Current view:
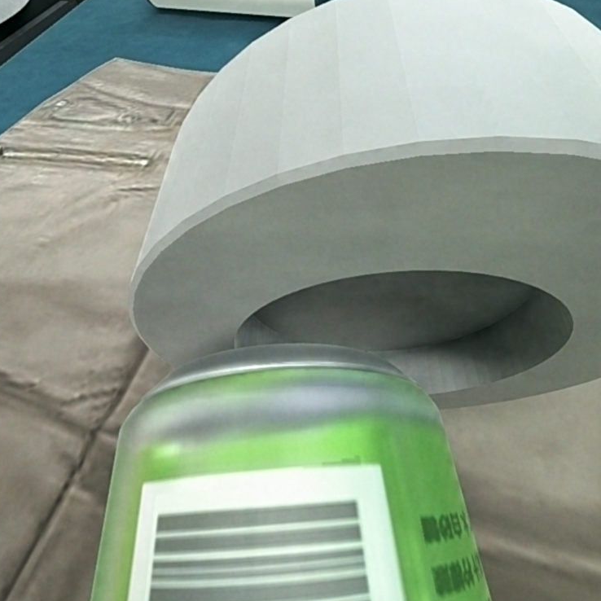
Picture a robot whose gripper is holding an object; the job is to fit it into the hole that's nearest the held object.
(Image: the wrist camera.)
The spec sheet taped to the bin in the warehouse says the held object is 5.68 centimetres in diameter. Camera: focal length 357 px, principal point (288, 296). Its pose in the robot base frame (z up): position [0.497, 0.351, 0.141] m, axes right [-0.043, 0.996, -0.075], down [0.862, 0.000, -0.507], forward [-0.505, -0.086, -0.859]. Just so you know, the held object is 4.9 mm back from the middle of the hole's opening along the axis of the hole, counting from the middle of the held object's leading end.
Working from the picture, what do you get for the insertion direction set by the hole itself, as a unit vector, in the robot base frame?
[-1.00, 0.00, 0.00]
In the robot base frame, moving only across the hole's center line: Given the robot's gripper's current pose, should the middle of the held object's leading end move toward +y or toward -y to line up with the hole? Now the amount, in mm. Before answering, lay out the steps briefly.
Move to the right ≈ 20.9 mm, along [0.00, 1.00, 0.04]
Move further from the camera ≈ -4.6 mm, along [0.00, 0.04, -1.00]
y: 20.9 × 1.0 + -4.6 × 0.04 = 20.7 mm
So: +y, 20.7 mm
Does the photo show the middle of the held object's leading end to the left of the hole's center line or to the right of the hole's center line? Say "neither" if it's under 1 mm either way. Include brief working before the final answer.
Leading end at (280, 387), hole at (386, 356)
Gap along the axis ≈ 4.9 mm
Pushed straight in, it lands at (281, 364)
Its miss has a component of 105.2 px to the left
Scale that way ≈ 5.02 px/mm
Offset = 105.2 / 5.02 = 21.0 mm
So: Left
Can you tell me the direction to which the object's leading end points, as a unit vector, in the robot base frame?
[-0.99, -0.11, 0.00]
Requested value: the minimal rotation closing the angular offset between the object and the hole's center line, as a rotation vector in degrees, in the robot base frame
[0, 0, -6]
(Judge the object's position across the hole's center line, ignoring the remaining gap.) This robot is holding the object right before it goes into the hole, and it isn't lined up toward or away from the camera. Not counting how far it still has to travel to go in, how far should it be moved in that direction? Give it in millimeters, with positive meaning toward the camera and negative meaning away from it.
+4.6 mm
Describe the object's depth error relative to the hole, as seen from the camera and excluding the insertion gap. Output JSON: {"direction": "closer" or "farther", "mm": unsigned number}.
{"direction": "farther", "mm": 4.6}
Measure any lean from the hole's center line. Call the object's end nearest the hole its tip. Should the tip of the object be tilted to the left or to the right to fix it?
The tip should be tilted to the right.
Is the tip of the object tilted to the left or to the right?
The tip is tilted to the left.
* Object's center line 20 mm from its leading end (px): (286, 501)
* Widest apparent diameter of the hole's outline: 339 px
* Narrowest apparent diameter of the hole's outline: 125 px
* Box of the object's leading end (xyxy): [156, 339, 400, 415]
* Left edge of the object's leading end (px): (166, 398)
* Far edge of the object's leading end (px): (292, 414)
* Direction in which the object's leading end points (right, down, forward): [-0.06, -0.86, 0.51]
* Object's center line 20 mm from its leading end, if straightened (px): (274, 501)
